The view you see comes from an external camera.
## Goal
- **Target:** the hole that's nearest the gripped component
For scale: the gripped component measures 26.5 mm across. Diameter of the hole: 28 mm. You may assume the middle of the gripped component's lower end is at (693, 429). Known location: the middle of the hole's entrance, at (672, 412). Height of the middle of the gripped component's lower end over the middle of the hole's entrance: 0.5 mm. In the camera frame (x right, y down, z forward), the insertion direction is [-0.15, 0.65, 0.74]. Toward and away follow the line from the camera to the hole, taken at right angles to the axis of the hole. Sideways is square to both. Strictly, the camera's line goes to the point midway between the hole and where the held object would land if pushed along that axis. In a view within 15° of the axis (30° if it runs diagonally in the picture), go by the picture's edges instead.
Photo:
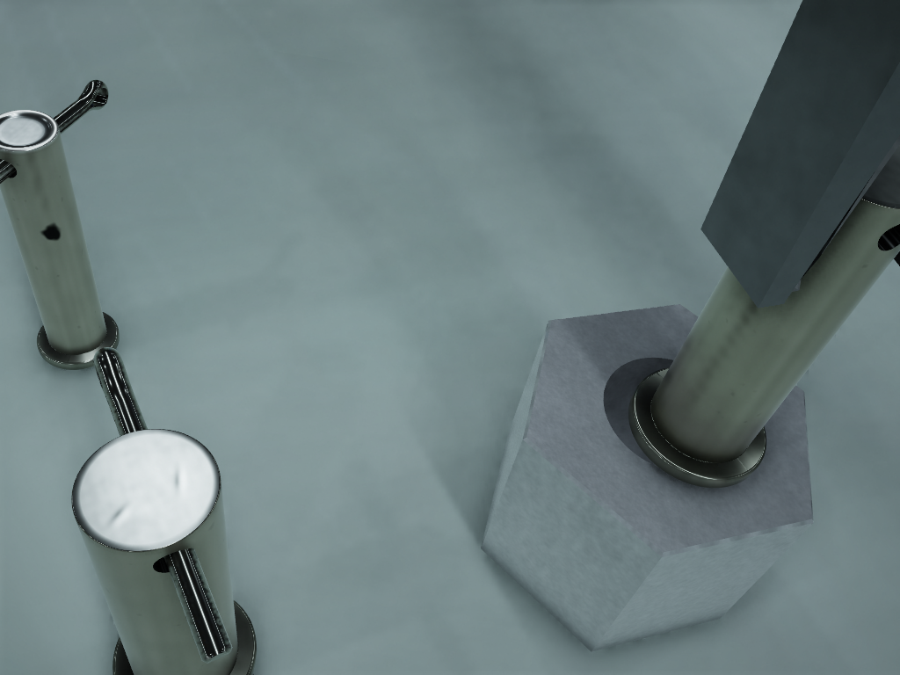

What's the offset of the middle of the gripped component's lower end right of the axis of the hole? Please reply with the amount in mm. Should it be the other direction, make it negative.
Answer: 5
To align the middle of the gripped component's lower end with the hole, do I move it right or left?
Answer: Left
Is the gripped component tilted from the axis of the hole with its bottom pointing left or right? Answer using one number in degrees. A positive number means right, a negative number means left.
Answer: -0.6
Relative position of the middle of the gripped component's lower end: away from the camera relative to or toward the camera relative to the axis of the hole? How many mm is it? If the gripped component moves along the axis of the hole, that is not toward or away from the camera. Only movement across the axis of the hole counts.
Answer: Toward, 1 mm
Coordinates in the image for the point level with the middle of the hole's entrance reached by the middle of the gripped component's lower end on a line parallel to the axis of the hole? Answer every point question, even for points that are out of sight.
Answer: (692, 430)
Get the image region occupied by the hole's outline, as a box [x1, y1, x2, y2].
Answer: [603, 357, 742, 474]
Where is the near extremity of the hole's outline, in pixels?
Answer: (642, 459)
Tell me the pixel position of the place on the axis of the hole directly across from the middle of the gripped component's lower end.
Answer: (673, 411)
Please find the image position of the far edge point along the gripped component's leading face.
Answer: (718, 388)
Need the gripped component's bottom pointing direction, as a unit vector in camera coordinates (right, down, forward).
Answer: [-0.16, 0.64, 0.75]
